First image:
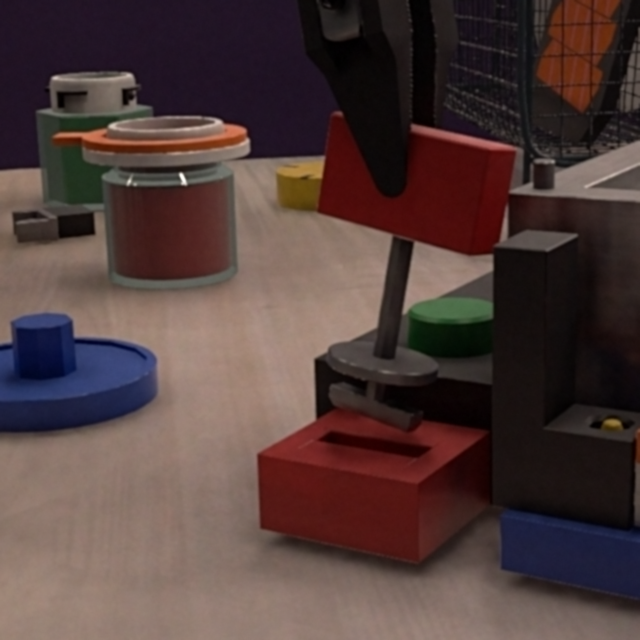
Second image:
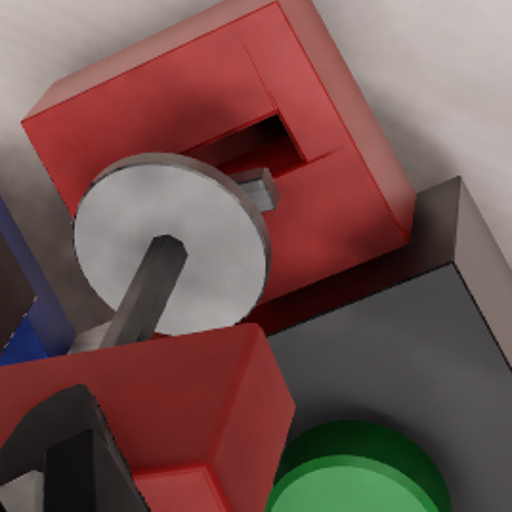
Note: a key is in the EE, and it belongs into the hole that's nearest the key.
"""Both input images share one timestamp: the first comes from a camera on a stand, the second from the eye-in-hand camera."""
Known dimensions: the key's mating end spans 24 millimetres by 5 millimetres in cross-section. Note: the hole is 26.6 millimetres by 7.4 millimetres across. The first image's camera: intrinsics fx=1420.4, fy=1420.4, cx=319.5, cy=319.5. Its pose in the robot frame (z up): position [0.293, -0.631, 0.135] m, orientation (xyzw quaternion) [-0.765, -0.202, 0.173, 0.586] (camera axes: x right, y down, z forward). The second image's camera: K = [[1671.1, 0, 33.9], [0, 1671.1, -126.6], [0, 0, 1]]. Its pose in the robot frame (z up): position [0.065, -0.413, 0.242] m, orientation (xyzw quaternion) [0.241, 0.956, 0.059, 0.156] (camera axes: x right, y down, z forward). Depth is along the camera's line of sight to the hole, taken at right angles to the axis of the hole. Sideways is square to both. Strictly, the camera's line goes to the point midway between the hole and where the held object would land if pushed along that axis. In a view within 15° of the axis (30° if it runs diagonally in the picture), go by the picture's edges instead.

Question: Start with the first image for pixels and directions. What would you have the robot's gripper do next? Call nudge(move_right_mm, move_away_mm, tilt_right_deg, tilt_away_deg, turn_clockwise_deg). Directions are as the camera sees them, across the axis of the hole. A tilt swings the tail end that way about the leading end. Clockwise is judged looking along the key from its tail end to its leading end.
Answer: nudge(-0.2, 0.1, -10, -2, -8)
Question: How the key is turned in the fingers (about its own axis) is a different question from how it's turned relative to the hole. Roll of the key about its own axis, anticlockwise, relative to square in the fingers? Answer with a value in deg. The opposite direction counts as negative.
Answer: -7
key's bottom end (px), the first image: (373, 418)
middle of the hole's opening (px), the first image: (372, 443)
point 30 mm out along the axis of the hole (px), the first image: (370, 319)
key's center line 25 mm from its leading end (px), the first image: (390, 314)
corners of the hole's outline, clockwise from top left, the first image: (315, 439), (331, 430), (431, 447), (416, 457)
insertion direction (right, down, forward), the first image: [0.03, 0.97, 0.25]
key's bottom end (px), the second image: (196, 192)
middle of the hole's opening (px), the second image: (205, 175)
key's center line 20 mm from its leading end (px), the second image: (157, 273)
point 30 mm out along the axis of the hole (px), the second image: (163, 262)
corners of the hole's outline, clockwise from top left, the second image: (110, 187), (277, 112), (304, 162), (136, 234)
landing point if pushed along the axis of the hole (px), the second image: (204, 175)
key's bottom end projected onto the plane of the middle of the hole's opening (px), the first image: (373, 443)
